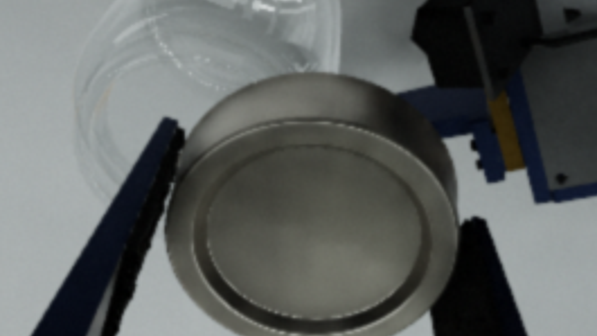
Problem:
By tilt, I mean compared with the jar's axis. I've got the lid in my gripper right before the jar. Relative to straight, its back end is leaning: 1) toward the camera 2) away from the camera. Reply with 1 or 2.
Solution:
1
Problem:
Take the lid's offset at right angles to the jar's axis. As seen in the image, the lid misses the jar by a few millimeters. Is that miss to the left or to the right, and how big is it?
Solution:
To the right, 34 mm
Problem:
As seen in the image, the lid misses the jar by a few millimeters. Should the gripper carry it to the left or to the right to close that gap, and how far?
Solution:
To the left, 34 mm
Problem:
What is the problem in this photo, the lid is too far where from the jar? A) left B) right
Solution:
B
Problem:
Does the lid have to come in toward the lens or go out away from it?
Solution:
in
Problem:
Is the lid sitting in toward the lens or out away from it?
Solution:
out
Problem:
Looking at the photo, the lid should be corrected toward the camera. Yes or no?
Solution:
Yes
